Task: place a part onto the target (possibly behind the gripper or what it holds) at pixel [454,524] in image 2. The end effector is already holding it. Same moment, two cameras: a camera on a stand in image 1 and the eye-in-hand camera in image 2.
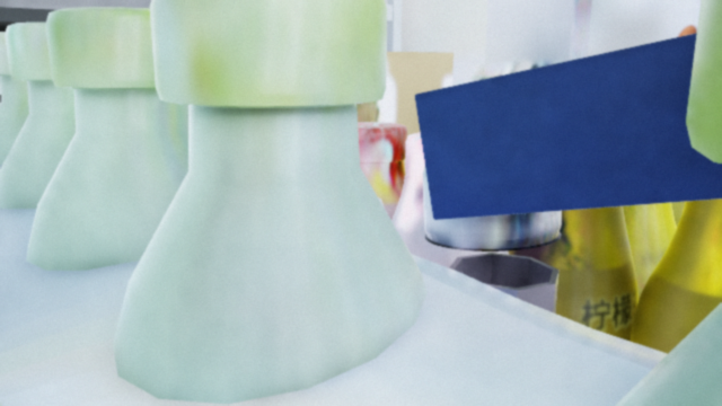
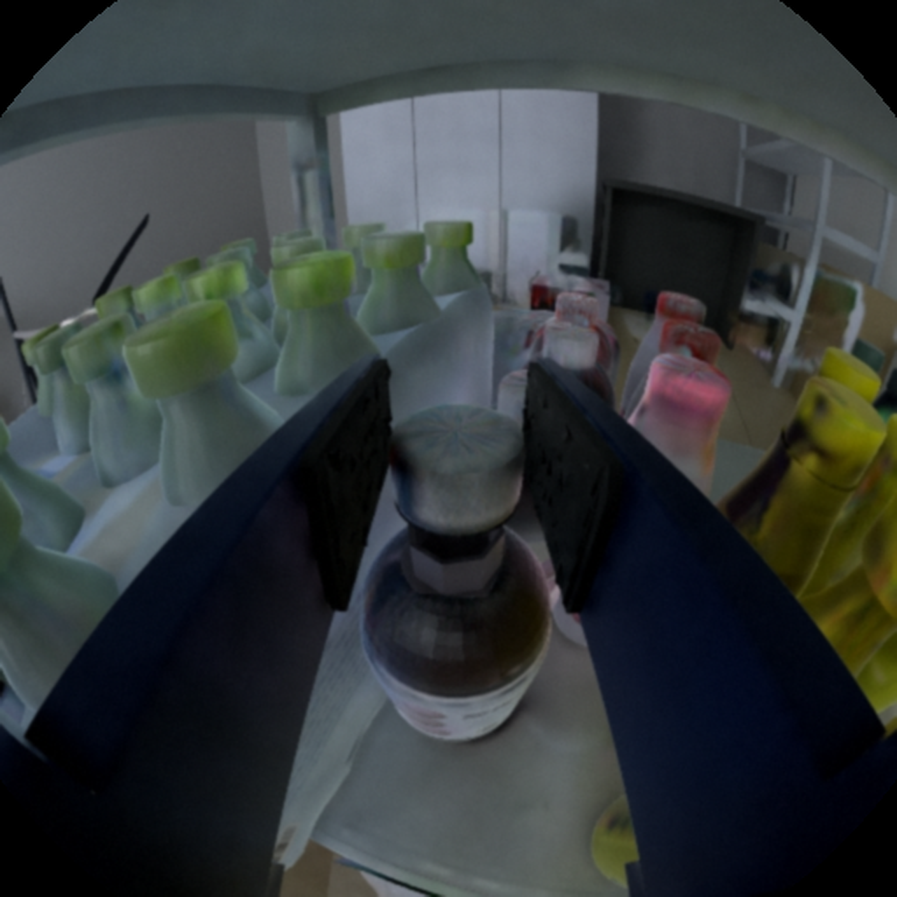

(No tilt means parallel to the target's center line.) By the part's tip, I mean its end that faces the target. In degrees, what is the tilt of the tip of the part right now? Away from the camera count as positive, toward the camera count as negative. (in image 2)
-5°
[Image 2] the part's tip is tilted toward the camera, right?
yes
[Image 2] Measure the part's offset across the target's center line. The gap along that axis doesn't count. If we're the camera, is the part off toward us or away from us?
away from us
